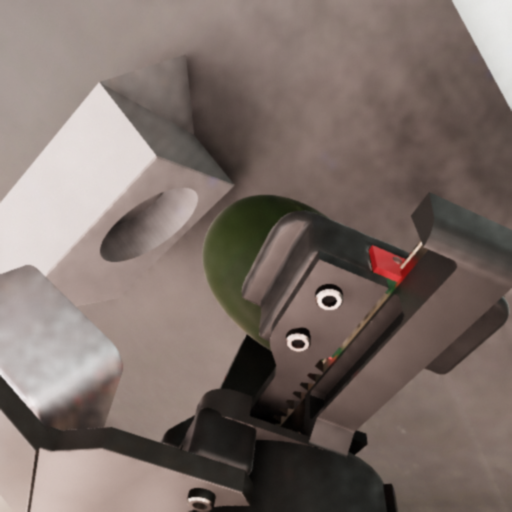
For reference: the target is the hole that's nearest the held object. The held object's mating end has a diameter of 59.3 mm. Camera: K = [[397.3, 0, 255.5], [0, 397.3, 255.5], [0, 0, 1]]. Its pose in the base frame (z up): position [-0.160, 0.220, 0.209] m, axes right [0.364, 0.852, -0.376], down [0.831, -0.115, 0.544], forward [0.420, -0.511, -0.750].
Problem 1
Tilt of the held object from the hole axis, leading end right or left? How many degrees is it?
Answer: left, 12°
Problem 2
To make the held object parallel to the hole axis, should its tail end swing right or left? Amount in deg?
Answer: left, 12°
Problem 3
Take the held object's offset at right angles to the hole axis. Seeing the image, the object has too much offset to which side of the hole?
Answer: The right
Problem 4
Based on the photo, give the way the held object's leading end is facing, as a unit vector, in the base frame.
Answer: [-0.74, -0.66, -0.16]
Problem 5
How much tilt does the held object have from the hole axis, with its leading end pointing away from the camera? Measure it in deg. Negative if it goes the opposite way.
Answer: -1
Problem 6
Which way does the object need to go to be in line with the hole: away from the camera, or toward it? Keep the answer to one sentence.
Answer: It needs to go away from the camera.
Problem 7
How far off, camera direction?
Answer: 28.8 mm too close to the camera.
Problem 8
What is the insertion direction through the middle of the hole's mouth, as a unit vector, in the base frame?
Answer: [-0.78, -0.53, -0.33]
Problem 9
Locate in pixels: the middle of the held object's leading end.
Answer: (217, 219)
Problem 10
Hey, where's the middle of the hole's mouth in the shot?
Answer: (151, 226)
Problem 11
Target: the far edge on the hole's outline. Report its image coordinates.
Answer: (166, 240)
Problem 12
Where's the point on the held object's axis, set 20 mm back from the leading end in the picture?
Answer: (249, 244)
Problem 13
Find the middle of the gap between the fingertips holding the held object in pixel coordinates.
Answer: (295, 273)
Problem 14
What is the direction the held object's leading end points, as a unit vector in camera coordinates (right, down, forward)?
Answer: [-0.77, -0.62, 0.15]
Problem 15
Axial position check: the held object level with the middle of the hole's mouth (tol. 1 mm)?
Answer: no
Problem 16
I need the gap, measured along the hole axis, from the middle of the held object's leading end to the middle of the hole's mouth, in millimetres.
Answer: 28.8 mm
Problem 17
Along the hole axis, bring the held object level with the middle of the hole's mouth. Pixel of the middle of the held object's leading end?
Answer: (183, 175)
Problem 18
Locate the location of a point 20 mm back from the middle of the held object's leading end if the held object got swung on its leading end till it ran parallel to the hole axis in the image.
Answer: (242, 251)
